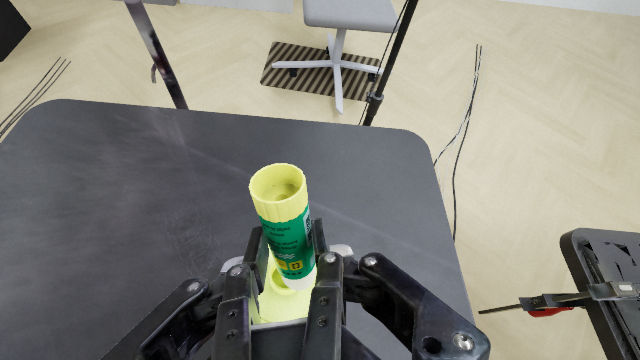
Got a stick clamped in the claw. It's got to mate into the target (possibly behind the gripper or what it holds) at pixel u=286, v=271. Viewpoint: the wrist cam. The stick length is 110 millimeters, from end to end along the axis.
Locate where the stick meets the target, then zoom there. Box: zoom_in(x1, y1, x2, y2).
zoom_in(210, 180, 370, 340)
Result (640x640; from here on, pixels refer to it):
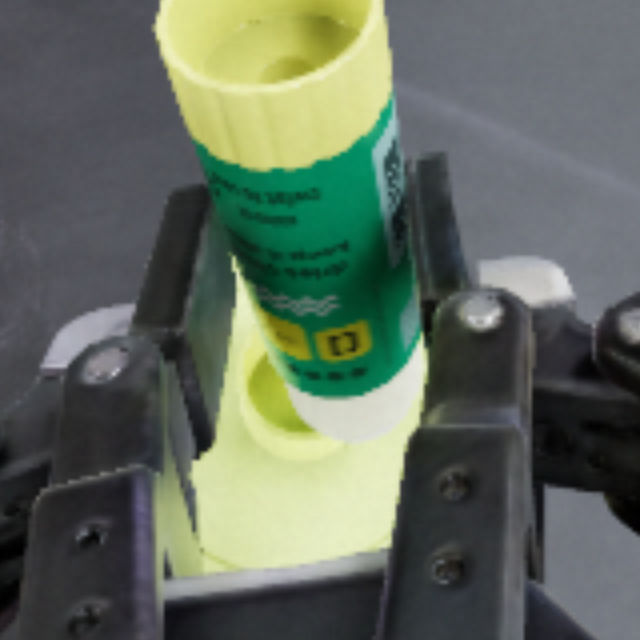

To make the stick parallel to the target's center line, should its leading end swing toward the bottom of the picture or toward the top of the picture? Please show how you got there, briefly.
Leading end at (357, 383)
50 mm back along its center line: (326, 250)
If it were straight, that would be at (375, 317)
The difference has a component of 68.5 px toward the top of the picture
At about 5.89 px/mm, that's 68.5 / 5.89 = 11.6 mm
Its upper end leans asin(11.6 / 50) = 13° that way, so its leading end points toward the bottom of the picture
Answer: up

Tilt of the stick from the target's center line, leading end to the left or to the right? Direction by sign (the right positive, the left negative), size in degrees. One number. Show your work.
Leading end at (357, 383)
50 mm back along its center line: (326, 250)
If it were straight, that would be at (375, 317)
The difference has a component of 51.7 px to the left
At about 5.96 px/mm, that's 51.7 / 5.96 = 8.7 mm
Its upper end leans asin(8.7 / 50) = 10° that way, so its leading end points to the right
Answer: 10

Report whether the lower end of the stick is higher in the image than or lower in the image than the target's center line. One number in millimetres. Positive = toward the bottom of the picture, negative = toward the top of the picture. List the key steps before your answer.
Leading end at (357, 383), target at (306, 367)
Gap along the axis ≈ 20.1 mm
Pushed straight in, it lands at (352, 403)
Its miss has a component of 34.4 px toward the bottom of the picture
Scale that way ≈ 4.71 px/mm
Offset = 34.4 / 4.71 = 7.3 mm
Answer: 7.3

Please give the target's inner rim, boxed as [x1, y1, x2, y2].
[242, 305, 368, 433]

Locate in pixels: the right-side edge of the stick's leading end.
(418, 380)
